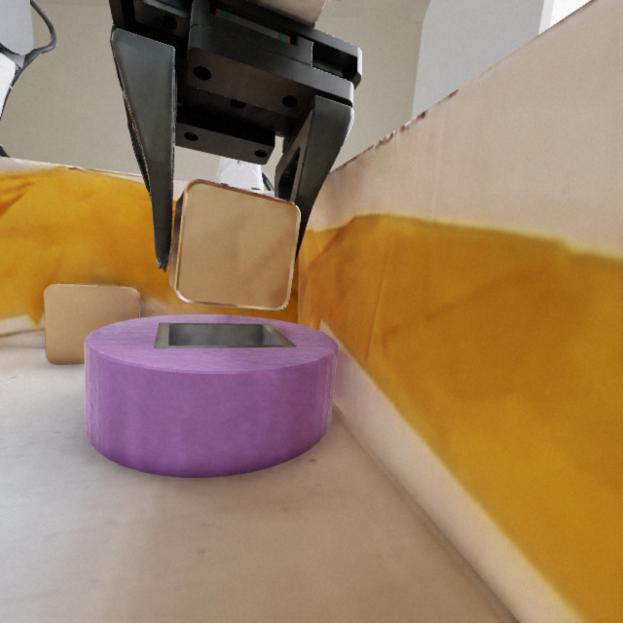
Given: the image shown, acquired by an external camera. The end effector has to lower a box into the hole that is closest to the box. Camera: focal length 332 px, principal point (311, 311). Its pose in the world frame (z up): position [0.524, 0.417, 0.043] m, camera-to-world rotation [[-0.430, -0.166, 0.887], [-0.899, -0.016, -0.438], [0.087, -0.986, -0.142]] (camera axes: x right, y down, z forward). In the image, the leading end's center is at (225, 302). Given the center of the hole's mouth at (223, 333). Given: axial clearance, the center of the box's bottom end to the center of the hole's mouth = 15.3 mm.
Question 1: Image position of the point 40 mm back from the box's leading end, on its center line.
(235, 212)
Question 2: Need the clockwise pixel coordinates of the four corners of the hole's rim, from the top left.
(169, 324), (262, 325), (284, 344), (167, 345)
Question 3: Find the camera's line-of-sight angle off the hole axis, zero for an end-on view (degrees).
77 degrees
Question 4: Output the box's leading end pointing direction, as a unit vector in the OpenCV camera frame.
[-0.14, 0.98, 0.11]
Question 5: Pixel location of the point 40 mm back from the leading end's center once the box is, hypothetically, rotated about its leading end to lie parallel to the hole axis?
(229, 211)
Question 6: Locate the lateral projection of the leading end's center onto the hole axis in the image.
(225, 301)
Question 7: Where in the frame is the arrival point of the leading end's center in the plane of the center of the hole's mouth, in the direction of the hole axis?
(223, 335)
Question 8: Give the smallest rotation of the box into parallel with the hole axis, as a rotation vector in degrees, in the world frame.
[-4, -1, 0]
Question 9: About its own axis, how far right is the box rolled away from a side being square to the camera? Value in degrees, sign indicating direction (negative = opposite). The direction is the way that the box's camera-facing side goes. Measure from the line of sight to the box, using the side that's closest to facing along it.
12
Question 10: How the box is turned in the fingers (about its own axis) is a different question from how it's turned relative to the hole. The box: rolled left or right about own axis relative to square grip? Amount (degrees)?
Right, 4 degrees
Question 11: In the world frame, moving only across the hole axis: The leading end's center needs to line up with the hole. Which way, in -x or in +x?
+x
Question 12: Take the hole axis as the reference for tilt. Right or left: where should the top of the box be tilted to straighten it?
left
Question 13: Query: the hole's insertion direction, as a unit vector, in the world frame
[0.00, 0.00, -1.00]
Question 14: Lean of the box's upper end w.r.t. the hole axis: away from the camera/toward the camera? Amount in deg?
Away, 1 degree
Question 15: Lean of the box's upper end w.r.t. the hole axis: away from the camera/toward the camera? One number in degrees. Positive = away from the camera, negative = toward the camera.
1
